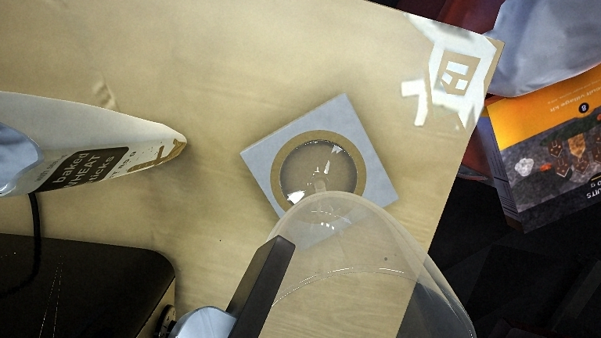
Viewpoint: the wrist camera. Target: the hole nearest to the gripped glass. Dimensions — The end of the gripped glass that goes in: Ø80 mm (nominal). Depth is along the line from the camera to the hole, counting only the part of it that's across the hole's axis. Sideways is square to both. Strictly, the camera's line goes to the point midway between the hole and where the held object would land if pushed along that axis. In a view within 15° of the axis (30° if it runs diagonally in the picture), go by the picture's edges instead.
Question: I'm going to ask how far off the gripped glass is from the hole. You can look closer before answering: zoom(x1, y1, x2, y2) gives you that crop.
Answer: zoom(130, 8, 460, 338)
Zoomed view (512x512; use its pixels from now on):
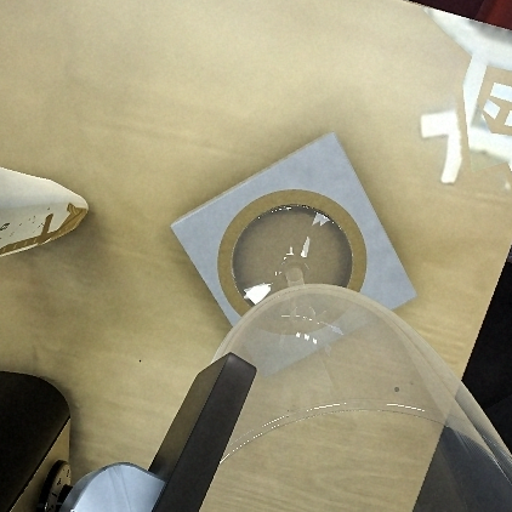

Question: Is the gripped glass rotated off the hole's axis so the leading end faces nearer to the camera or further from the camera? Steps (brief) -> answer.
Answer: Leading end at (292, 265)
50 mm back along its center line: (298, 293)
If it were straight, that would be at (301, 287)
The difference has a component of 3.3 px further from the camera
At about 1.75 px/mm, that's 3.3 / 1.75 = 1.9 mm
Its rear end leans asin(1.9 / 50) = 2° that way, so its leading end points nearer to the camera
Answer: nearer

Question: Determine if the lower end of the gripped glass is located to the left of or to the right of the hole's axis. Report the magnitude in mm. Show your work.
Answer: Leading end at (292, 265), hole at (292, 264)
Gap along the axis ≈ 5.4 mm
Pushed straight in, it lands at (291, 263)
Its miss has a component of 0.6 px to the left
Scale that way ≈ 1.5 px/mm
Offset = 0.6 / 1.5 = 0.4 mm
Answer: 0.4 mm left

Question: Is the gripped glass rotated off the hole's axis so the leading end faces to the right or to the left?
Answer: right

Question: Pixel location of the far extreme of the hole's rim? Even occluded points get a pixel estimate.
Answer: (315, 316)

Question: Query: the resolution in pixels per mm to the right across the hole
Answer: 1.5

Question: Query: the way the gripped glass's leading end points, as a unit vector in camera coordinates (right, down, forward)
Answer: [0.00, -0.27, 0.96]
